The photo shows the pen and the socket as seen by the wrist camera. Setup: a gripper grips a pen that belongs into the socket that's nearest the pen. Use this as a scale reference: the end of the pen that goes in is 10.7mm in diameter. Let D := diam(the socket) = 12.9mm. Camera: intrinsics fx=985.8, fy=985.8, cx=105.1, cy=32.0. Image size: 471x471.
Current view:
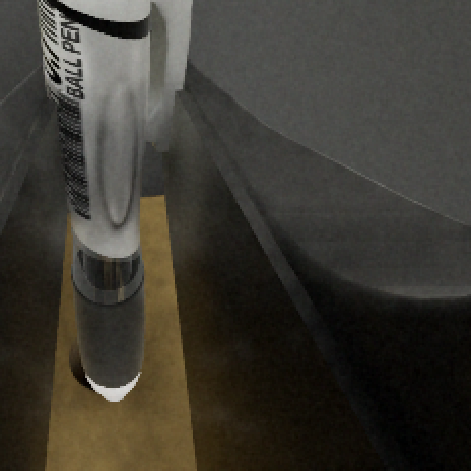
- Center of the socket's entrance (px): [103, 357]
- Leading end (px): [114, 391]
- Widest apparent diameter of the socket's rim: 69 px
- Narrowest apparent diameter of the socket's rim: 67 px
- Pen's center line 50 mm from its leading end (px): [108, 281]
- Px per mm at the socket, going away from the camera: 5.3
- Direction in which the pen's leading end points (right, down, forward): [0.02, 0.61, 0.79]
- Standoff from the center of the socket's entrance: 0 mm
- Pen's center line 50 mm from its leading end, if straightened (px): [100, 279]
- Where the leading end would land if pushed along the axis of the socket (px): [114, 391]
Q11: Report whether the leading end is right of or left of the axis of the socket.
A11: Right
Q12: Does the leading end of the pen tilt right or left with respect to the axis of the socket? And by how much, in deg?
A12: Left, 1°
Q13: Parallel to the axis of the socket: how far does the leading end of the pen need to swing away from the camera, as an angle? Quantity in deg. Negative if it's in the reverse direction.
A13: 0
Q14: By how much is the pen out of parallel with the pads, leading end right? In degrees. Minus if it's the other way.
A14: +1
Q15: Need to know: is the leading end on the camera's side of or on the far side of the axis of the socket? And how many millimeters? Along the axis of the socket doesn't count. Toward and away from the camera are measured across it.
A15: Camera's side, 7 mm
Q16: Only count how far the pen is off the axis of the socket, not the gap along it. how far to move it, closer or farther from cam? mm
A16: farther, 7 mm
